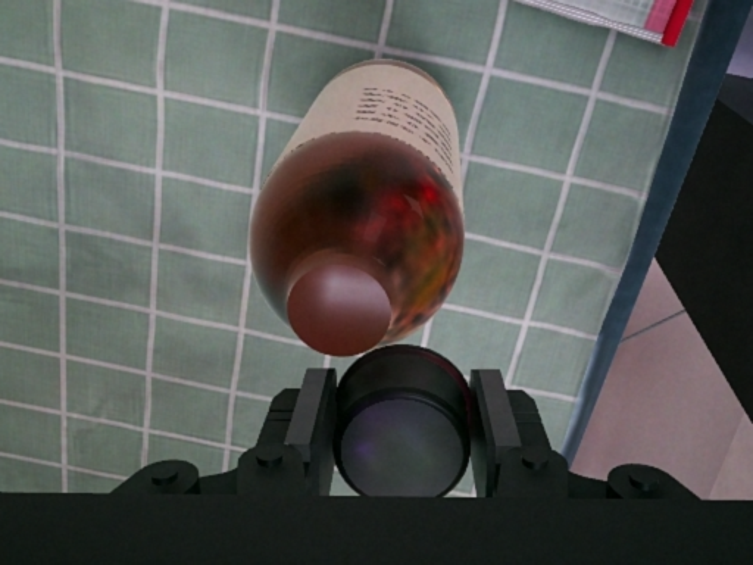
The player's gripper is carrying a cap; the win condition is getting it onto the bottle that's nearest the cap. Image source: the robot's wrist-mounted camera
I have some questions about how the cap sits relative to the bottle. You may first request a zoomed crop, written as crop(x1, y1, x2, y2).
crop(170, 100, 580, 510)
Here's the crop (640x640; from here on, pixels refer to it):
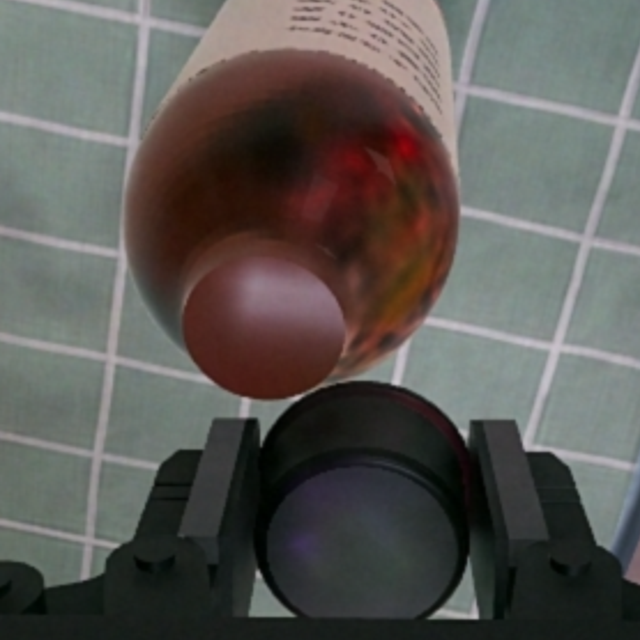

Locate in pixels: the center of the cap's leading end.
[364, 478]

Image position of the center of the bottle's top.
[263, 330]

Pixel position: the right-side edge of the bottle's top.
[345, 343]

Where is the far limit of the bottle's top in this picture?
[254, 400]

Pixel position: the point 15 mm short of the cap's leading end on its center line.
[361, 528]

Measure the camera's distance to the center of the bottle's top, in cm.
19.3 cm

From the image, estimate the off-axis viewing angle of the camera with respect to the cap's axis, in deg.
28 degrees

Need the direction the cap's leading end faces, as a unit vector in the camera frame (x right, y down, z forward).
[0.06, -0.33, 0.94]

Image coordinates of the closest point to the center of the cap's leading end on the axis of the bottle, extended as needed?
[252, 375]

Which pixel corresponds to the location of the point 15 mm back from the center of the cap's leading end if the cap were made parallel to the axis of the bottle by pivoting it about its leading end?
[359, 539]

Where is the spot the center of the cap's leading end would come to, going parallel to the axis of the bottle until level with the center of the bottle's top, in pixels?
[368, 429]

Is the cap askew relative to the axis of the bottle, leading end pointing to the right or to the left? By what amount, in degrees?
0 degrees

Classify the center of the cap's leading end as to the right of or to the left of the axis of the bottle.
Right

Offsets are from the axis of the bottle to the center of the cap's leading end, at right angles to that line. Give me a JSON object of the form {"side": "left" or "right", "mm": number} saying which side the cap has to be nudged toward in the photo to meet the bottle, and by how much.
{"side": "left", "mm": 19}

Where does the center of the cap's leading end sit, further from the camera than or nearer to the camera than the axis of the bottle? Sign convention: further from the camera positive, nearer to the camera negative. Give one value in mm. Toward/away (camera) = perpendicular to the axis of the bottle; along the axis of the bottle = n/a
15

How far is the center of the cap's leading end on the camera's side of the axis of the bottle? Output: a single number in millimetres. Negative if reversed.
-15

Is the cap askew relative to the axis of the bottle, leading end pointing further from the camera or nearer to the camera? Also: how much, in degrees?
Further, 7 degrees

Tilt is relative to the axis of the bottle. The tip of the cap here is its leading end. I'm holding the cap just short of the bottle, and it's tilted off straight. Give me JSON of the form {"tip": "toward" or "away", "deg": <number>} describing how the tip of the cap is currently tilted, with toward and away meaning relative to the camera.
{"tip": "away", "deg": 7}
